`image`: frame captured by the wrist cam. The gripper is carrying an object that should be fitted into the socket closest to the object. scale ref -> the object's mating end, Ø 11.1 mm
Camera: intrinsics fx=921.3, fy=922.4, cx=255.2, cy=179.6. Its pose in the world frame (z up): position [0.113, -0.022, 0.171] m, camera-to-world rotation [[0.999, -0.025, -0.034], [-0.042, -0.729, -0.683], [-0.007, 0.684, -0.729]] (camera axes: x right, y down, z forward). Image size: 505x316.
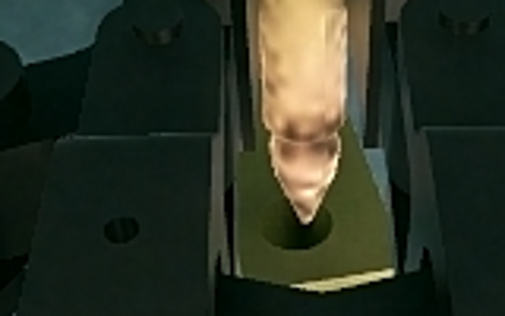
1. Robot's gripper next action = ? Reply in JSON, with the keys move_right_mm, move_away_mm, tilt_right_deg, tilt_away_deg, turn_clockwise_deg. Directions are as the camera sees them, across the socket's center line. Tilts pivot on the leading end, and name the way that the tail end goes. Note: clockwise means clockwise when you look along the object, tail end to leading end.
{"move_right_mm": -1.7, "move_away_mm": 2.3, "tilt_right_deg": 0, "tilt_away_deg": -10, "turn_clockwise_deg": 0}
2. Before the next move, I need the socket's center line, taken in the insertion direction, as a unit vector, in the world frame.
[0.00, -1.00, 0.00]
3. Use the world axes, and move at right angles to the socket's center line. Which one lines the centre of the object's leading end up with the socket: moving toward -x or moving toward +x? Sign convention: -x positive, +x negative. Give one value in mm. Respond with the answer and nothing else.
1.6
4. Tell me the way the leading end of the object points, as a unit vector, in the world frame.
[0.00, -0.99, 0.17]
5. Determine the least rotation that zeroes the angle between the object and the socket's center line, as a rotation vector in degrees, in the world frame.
[10, 0, 0]
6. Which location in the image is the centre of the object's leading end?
(305, 220)
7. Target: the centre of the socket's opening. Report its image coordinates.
(295, 223)
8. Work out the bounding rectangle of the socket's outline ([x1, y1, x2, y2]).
[258, 197, 332, 250]
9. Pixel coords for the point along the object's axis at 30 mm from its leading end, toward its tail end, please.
(303, 55)
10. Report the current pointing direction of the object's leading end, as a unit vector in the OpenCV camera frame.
[0.04, 0.83, 0.55]
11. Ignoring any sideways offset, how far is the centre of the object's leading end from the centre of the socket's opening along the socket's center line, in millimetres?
3.0 mm
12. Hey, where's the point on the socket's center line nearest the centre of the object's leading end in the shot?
(295, 210)
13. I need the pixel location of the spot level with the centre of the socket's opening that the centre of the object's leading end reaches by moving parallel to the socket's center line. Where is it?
(305, 232)
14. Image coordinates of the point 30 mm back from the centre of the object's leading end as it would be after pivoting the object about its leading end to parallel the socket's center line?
(304, 73)
